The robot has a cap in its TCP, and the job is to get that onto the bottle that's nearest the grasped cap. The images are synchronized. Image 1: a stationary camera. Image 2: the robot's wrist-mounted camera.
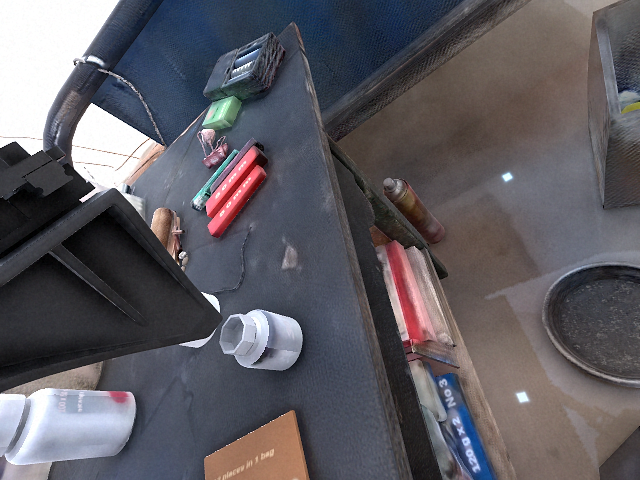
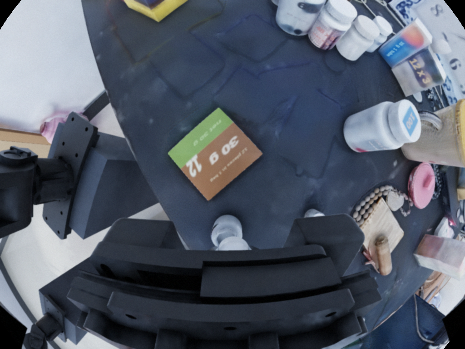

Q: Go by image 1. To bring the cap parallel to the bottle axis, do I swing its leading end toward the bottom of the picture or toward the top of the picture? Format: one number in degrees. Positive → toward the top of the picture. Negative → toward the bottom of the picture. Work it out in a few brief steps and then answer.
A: Leading end at [205, 321]
10 mm back along its center line: [188, 317]
If it were straight, that would be at [188, 317]
The difference has a component of 0.3 px toward the top of the picture
At about 2.09 px/mm, that's 0.3 / 2.09 = 0.1 mm
Its rear end leans asin(0.1 / 10) = 1° that way, so its leading end points toward the bottom of the picture
So: 1

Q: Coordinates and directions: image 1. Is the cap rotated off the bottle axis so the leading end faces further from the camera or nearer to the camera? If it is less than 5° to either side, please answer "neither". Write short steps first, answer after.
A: Leading end at [205, 321]
10 mm back along its center line: [188, 317]
If it were straight, that would be at [188, 317]
The difference has a component of 0.1 px further from the camera
At about 1.01 px/mm, that's 0.1 / 1.01 = 0.1 mm
Its rear end leans asin(0.1 / 10) = 1° that way, so its leading end points nearer to the camera
So: neither

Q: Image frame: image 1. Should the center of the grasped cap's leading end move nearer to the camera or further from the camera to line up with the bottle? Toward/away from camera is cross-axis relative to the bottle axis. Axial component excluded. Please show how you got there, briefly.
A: Image 1: leading end at [205, 321], bottle at [232, 333]
Image 2: leading end at [233, 249], bottle at [225, 241]
Let g be the gap along the axis, d the offset away from image 1's camera, and s the offset downward in image 1
s ≈ -3.3 mm
In image 1 it looks 15.0 mm out along the axis: 0.8 g + 0.59 d + 0.01 s = 15.0
In image 2 it looks 7.7 mm across the axis (right is positive): 0.98 d - 0.22 s = 7.7
Solving: g = 13.5 mm, d = 7.1 mm
So: Nearer
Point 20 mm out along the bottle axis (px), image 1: [199, 326]
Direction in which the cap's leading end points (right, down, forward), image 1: [0.61, 0.38, 0.69]
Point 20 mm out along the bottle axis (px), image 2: [224, 250]
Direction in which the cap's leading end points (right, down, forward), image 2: [0.00, -0.05, 1.00]
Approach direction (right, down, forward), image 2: [0.01, -0.04, 1.00]
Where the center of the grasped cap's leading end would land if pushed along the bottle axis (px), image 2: [233, 243]
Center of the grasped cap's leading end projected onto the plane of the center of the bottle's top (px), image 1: [226, 325]
